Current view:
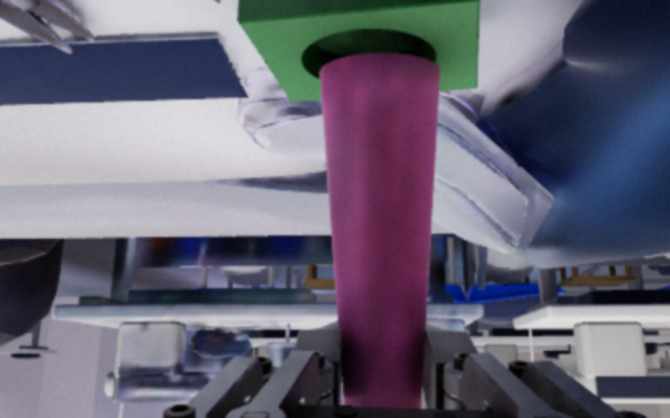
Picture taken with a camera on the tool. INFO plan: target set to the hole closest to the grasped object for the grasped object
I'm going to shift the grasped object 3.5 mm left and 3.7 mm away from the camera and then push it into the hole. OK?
No. That move goes the wrong way. Tilt the grasped object's back end 6° toward the camera, pivoting on its leading end. Shift the grasped object 3.5 mm left and 3.7 mm toward the camera. Then guide it straight in.
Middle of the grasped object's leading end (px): [379, 73]
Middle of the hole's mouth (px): [368, 60]
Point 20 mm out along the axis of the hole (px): [369, 118]
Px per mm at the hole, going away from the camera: 1.3
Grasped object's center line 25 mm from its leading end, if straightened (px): [381, 145]
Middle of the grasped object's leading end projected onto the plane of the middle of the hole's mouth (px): [379, 65]
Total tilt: 6°
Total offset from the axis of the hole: 5.1 mm
